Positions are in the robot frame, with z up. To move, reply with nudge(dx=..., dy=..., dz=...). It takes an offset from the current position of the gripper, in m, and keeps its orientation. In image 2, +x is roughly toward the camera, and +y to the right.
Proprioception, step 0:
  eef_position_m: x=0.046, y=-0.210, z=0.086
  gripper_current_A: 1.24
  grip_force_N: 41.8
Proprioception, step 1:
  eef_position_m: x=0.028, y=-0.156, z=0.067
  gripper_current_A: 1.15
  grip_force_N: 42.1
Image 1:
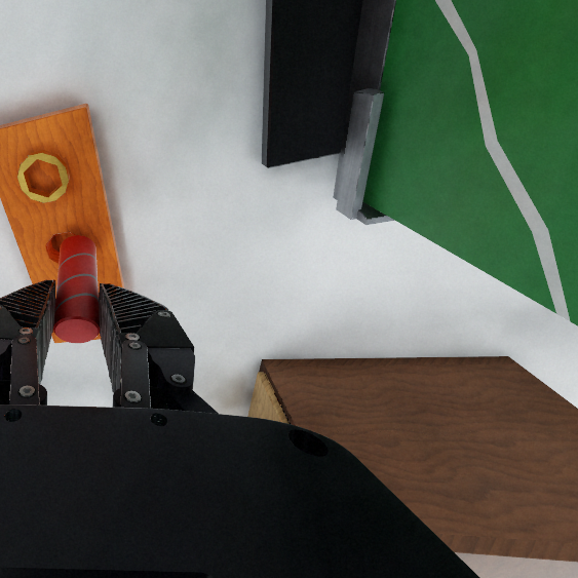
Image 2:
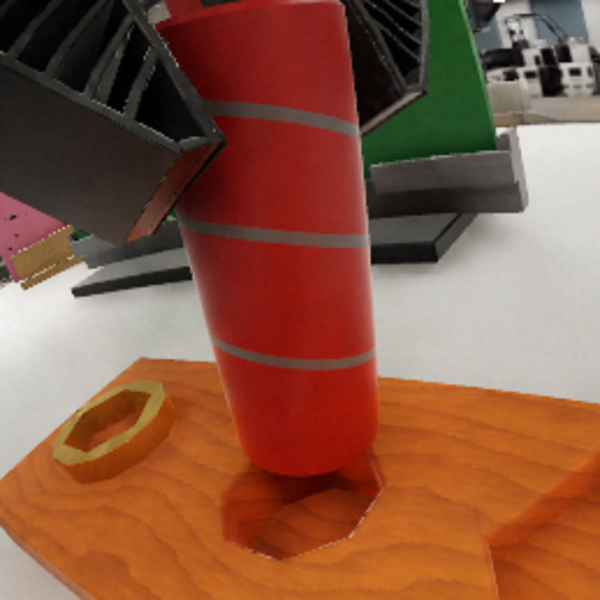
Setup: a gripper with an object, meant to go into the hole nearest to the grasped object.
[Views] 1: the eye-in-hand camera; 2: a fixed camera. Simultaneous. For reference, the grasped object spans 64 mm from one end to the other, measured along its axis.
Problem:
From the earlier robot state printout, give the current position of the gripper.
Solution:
x=0.028, y=-0.156, z=0.067
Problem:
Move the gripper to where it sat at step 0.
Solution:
nudge(dx=0.018, dy=-0.054, dz=0.019)
